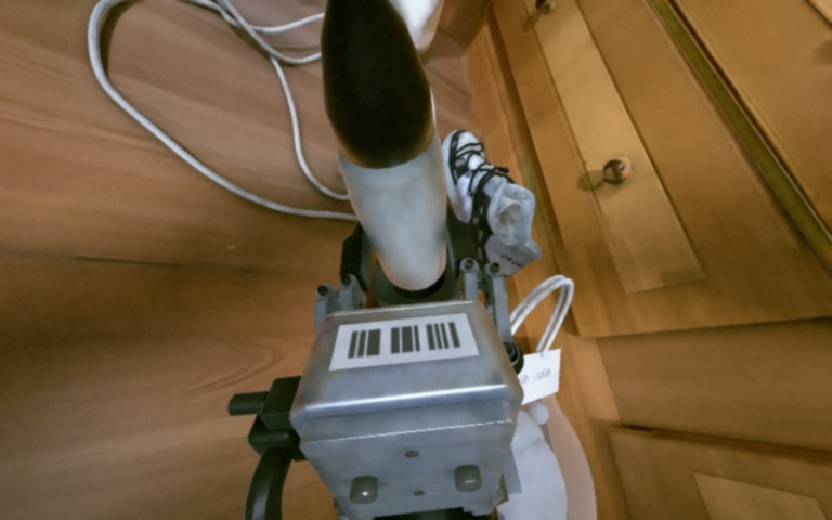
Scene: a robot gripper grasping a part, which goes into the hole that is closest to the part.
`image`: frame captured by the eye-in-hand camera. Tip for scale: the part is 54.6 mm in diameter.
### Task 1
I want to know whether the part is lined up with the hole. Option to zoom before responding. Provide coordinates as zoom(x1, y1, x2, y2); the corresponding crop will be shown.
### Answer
zoom(140, 0, 590, 450)
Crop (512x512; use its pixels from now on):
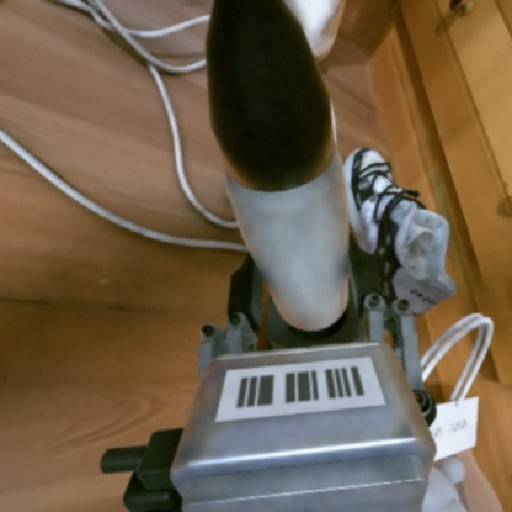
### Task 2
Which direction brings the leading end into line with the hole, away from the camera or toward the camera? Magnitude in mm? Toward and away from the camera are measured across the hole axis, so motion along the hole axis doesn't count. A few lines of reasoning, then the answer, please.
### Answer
Leading end at (312, 299), hole at (315, 309)
Gap along the axis ≈ 29.3 mm
Pushed straight in, it lands at (315, 315)
Its miss has a component of 5.9 px toward the camera
Scale that way ≈ 1.04 px/mm
Offset = 5.9 / 1.04 = 5.7 mm
Final answer: Away, 5.7 mm
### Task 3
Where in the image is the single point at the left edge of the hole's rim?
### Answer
(283, 316)
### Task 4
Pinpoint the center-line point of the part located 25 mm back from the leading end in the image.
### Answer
(308, 283)
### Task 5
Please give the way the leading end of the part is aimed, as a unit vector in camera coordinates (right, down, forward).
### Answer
[0.10, 0.46, 0.88]
